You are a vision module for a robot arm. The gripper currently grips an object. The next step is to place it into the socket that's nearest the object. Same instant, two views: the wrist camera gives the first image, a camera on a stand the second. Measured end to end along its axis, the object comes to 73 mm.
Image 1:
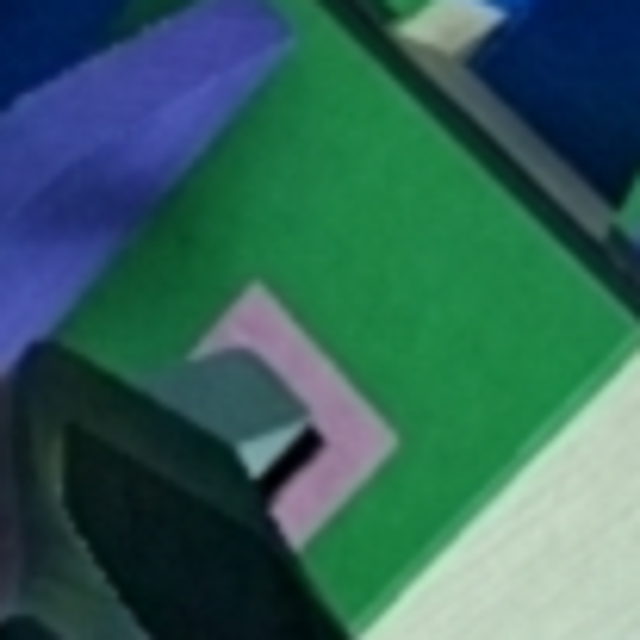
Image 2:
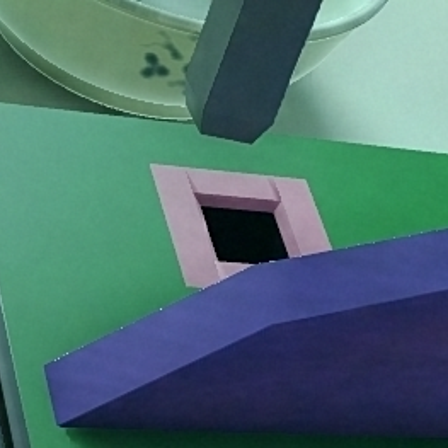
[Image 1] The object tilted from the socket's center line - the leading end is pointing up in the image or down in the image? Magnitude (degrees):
Up, 10.7 degrees
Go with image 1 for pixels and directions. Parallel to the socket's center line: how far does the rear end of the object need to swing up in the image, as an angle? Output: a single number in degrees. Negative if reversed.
10.7
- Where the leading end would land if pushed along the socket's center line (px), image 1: (327,415)
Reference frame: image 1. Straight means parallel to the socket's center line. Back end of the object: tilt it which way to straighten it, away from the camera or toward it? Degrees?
Away from the camera, 5.2°
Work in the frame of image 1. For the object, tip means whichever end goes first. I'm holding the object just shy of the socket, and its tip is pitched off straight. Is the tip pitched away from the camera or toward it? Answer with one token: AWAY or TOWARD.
AWAY
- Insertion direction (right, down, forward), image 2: [-0.36, 0.66, 0.66]
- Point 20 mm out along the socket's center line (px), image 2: (297,119)
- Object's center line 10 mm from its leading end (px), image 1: (219,424)
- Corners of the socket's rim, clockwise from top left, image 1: (254,356), (328,440), (251,523), (180,438)
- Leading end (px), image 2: (218,126)
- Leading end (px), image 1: (262,409)
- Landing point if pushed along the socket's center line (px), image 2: (187,203)
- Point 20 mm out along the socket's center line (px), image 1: (153,432)
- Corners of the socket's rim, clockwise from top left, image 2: (197,195), (279,203), (301,265), (217,258)
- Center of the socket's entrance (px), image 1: (252,439)
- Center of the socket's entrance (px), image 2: (249,230)
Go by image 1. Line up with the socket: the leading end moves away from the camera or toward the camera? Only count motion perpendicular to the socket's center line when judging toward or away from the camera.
Away
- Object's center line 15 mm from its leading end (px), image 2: (257,24)
